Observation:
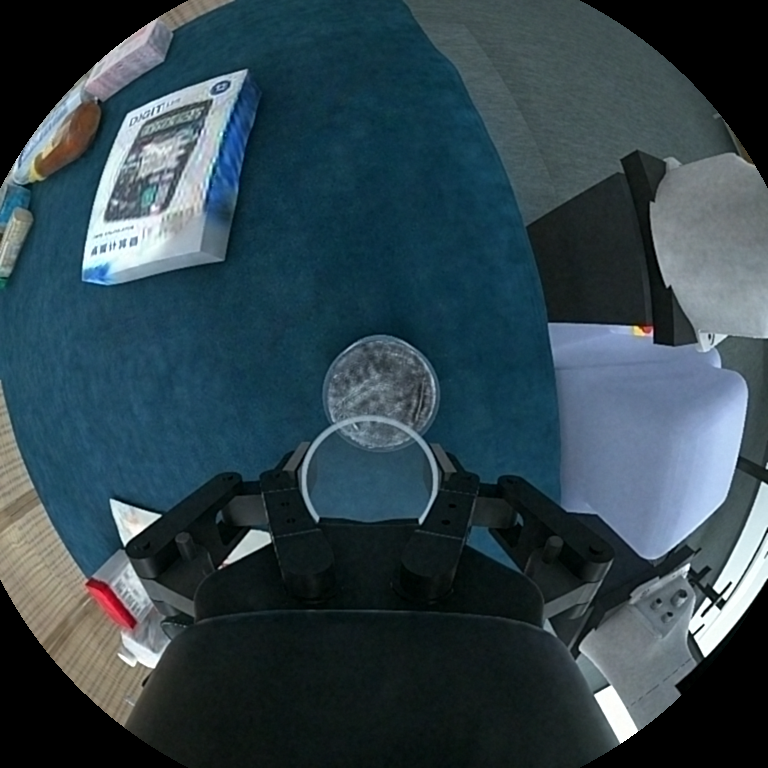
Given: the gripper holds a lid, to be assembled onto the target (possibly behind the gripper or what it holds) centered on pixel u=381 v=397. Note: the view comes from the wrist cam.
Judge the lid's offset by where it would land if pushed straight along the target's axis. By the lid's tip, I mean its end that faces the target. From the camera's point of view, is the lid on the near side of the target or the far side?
The far side.
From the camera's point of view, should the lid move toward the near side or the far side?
Toward the near side.
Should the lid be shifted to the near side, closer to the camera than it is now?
Yes
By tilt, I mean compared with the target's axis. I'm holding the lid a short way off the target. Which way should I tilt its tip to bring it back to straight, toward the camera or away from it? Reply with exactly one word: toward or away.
toward
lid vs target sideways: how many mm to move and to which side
4 mm, right
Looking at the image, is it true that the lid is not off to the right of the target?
Yes
